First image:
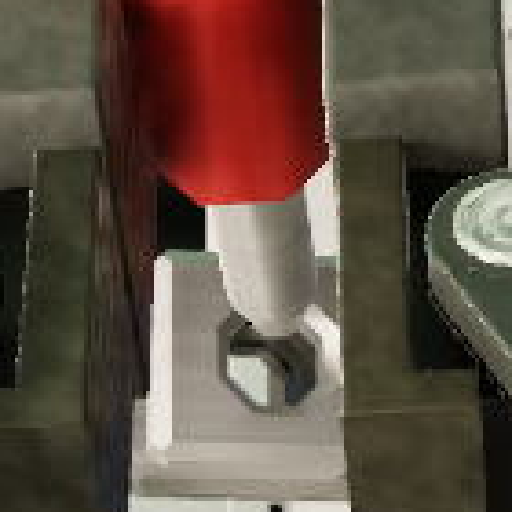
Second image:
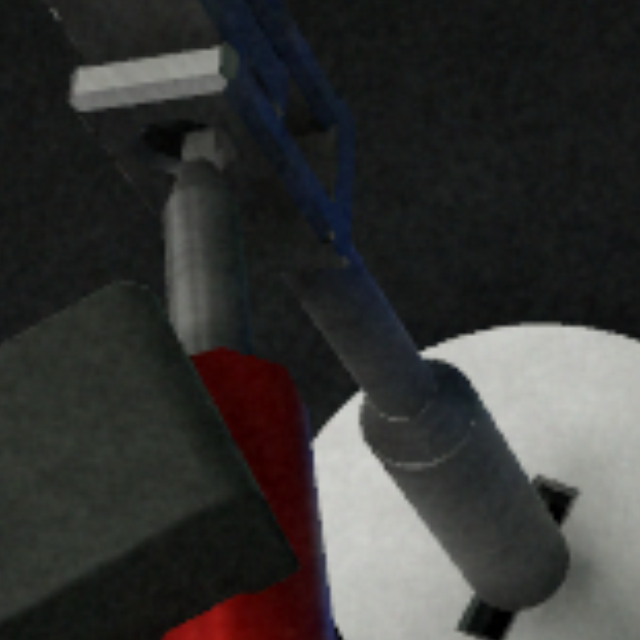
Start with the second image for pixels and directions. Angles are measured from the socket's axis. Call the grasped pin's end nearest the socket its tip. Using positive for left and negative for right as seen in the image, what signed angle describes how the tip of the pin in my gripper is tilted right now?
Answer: 6°

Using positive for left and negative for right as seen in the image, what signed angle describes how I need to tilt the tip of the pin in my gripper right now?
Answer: -6°

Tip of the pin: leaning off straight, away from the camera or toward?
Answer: Away

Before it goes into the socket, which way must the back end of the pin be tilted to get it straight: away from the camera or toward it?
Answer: The back end must be tilted 20° away from the camera.

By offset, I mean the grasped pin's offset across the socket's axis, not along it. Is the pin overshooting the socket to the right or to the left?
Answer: right

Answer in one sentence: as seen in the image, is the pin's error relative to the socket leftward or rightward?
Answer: Its error is rightward.

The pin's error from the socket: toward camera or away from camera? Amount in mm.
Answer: Toward camera, 1 mm.
